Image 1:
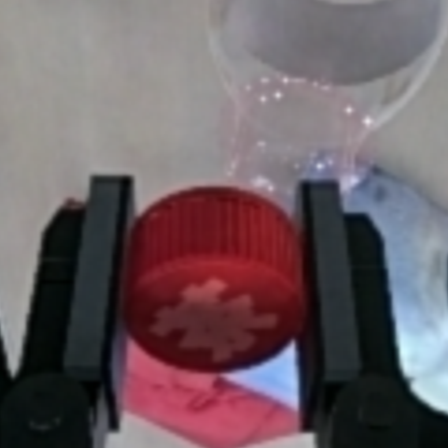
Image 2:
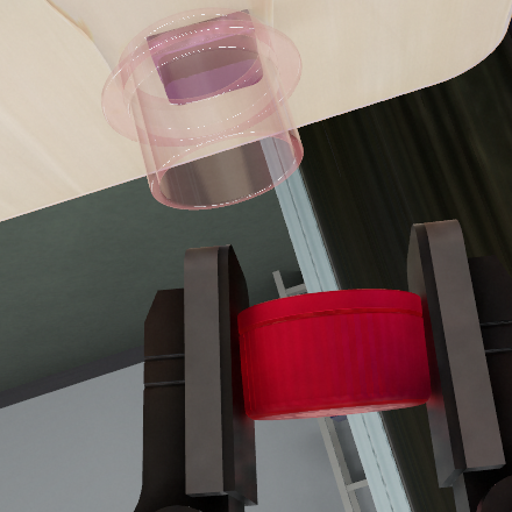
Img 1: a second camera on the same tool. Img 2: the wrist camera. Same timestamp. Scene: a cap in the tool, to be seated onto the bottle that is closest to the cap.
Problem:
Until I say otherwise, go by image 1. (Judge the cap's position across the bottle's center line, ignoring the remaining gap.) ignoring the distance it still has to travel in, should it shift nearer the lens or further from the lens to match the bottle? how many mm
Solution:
further from the lens, 6.0 mm

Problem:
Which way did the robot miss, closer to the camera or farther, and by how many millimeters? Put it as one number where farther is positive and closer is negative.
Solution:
-6.0 mm

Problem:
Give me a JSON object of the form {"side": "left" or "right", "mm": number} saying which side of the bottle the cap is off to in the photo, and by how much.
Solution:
{"side": "left", "mm": 9.6}

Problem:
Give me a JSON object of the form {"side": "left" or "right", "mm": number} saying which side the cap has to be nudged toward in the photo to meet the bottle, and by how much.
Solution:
{"side": "right", "mm": 9.6}

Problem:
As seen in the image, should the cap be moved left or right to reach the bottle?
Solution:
Right

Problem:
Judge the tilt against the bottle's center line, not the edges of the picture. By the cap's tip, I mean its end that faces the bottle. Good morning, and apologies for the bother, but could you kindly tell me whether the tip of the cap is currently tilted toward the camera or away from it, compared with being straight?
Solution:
Away

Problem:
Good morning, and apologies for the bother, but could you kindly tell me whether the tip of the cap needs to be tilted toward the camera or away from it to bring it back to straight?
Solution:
Toward

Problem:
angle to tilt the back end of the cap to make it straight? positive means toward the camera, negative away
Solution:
-4°

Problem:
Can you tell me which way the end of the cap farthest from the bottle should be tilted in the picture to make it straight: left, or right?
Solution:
Left

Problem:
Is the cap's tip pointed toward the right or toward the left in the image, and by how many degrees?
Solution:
Toward the left, 11°
